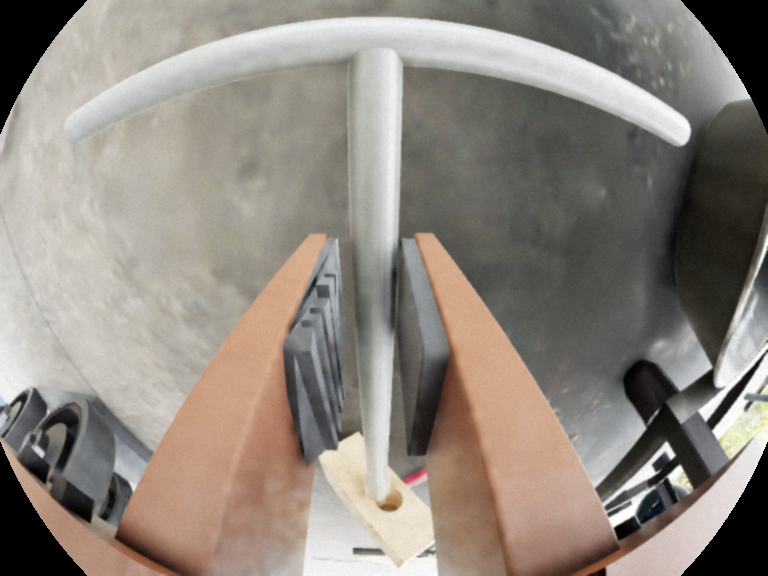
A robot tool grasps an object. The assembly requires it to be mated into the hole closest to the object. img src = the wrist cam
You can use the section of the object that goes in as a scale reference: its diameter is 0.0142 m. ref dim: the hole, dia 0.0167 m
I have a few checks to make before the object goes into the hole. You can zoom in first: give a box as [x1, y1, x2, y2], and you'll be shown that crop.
[330, 440, 430, 540]
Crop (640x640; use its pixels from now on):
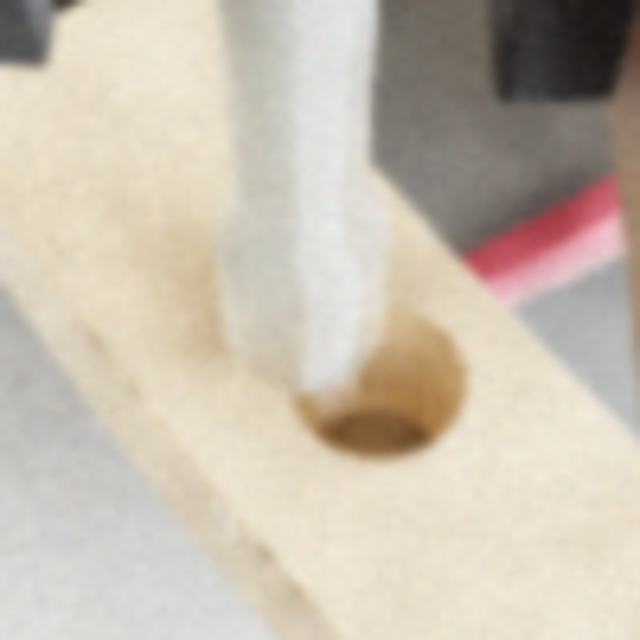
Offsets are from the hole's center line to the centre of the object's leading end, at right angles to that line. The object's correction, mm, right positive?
7.2 mm
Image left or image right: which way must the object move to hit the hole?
Image right
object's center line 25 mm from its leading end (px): (300, 236)
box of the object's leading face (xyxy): [226, 257, 379, 391]
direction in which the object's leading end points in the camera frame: [-0.01, 0.86, 0.52]
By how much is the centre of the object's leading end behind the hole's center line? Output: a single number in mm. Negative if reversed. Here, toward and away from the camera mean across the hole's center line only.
4.5
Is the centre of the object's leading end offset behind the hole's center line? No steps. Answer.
yes
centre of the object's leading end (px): (302, 323)
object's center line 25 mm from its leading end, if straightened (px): (298, 227)
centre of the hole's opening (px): (378, 381)
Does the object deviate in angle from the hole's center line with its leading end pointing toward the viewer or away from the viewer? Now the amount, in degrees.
2.0° away
